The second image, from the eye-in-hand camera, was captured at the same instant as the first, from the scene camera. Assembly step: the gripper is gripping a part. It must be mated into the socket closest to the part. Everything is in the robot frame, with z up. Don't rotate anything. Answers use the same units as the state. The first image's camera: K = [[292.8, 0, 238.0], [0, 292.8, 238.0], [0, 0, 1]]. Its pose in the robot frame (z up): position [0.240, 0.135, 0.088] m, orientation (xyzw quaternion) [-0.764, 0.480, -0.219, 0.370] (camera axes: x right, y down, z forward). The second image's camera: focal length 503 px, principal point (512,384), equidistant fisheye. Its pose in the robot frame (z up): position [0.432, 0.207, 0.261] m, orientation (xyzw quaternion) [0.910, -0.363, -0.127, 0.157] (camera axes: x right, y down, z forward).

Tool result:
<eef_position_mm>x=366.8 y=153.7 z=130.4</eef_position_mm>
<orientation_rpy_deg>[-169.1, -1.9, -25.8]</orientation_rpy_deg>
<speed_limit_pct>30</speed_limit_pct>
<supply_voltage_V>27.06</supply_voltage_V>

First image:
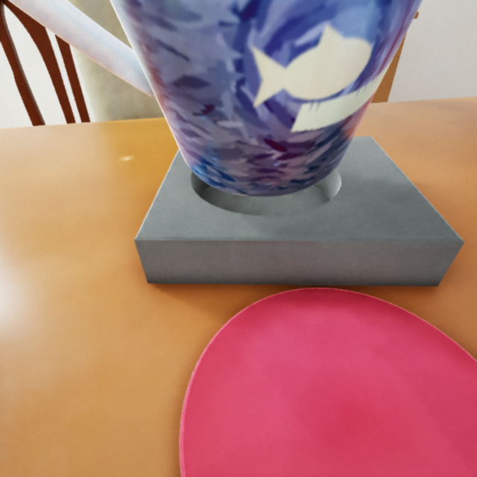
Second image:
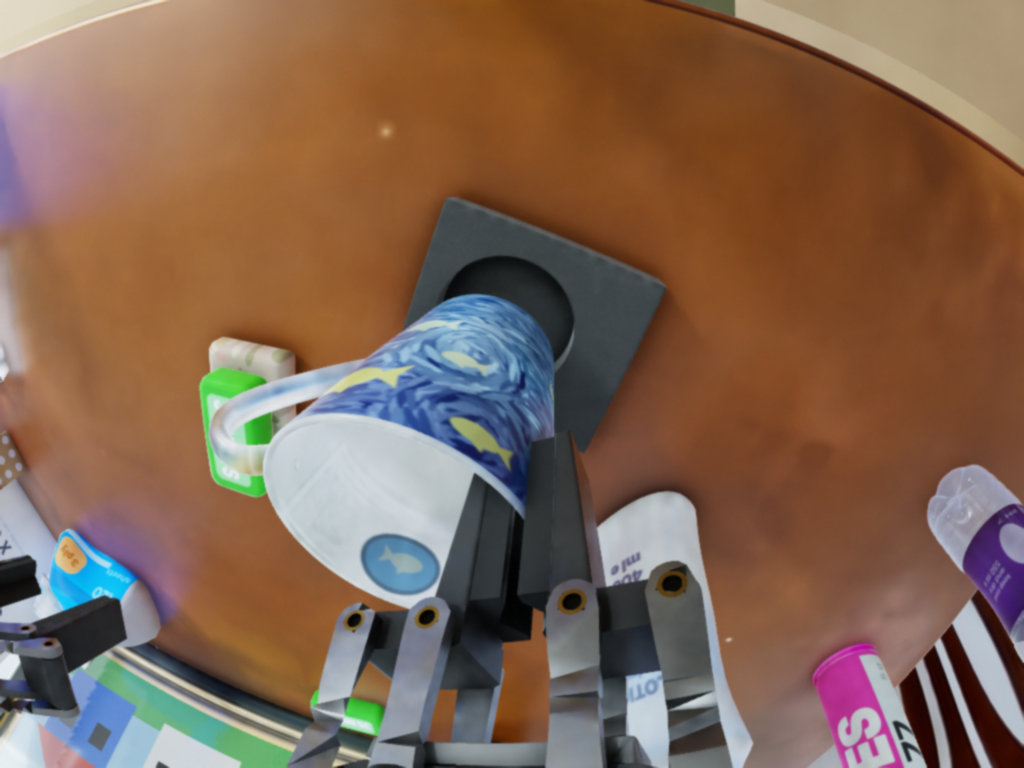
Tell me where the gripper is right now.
x=366.8 y=153.7 z=130.4
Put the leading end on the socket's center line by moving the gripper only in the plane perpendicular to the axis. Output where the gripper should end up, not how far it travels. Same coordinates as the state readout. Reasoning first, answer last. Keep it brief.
Now at x=366.8 y=153.7 z=130.4
Move by x=10.1 y=2.4 z=0.0
x: 366.8 + 10.1 = 376.9
y: 153.7 + 2.4 = 156.1
z: 130.4 + 0.0 = 130.4
Answer: x=376.9 y=156.1 z=130.4
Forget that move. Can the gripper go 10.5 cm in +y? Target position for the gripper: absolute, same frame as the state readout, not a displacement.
x=366.8 y=258.7 z=130.4
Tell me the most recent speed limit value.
30%
